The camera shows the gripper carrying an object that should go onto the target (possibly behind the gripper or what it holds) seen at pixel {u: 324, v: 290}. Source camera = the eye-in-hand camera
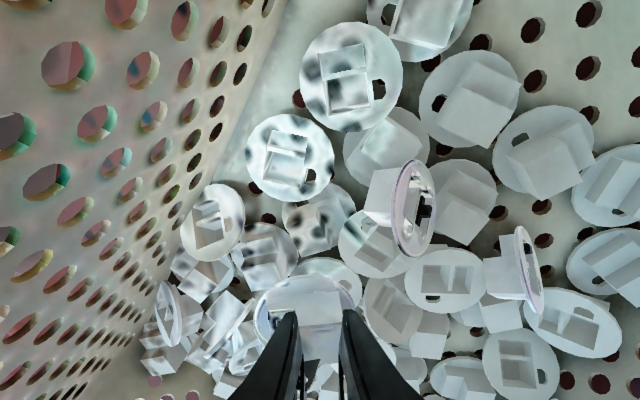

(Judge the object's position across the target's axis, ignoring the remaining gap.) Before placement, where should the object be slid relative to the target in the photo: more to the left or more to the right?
It should be slid more to the right.
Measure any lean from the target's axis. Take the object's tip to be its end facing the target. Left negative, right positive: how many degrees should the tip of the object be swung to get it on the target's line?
12°
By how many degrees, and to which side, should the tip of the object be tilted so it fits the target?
12° to the right
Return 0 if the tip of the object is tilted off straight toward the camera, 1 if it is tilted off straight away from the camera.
1
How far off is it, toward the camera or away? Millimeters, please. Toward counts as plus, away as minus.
+14.6 mm
